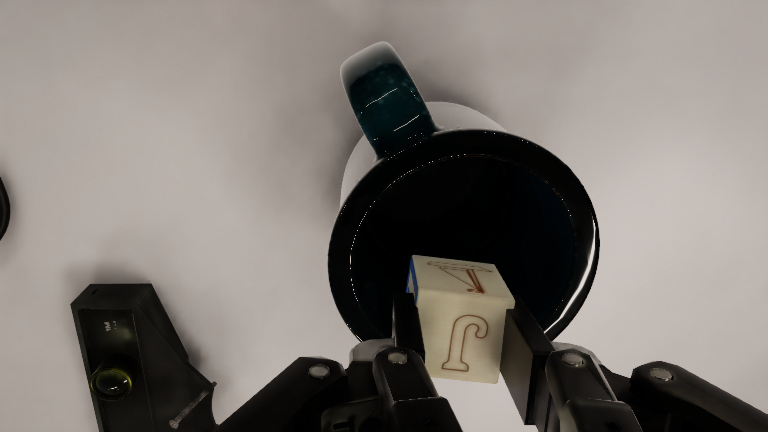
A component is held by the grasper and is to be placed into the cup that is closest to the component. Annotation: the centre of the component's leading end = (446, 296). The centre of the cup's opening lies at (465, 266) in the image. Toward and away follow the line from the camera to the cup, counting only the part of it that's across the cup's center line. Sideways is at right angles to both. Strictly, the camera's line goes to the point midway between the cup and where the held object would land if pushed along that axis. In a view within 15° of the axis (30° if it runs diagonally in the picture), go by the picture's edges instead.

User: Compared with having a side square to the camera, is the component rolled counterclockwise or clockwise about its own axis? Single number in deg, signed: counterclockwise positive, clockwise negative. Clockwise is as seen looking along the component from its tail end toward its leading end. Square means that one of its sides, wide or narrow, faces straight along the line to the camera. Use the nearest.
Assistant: -25
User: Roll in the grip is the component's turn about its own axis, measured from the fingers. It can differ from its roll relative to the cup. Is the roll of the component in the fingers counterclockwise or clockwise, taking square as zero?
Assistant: Clockwise
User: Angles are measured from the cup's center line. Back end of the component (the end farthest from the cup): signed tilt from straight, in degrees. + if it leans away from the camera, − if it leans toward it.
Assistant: -5°
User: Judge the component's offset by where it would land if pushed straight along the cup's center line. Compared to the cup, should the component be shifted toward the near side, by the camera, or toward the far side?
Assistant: Toward the near side, 2 mm.
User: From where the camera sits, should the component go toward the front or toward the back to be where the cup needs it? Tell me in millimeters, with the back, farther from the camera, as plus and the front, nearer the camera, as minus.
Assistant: -2 mm
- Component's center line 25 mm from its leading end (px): (456, 331)
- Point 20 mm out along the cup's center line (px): (477, 293)
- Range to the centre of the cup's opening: 20.2 cm
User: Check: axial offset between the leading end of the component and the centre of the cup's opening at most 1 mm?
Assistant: No
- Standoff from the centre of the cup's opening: 13 mm
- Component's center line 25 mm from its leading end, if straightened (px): (459, 337)
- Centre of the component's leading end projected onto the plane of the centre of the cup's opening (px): (440, 280)
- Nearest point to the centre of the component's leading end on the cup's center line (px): (472, 282)
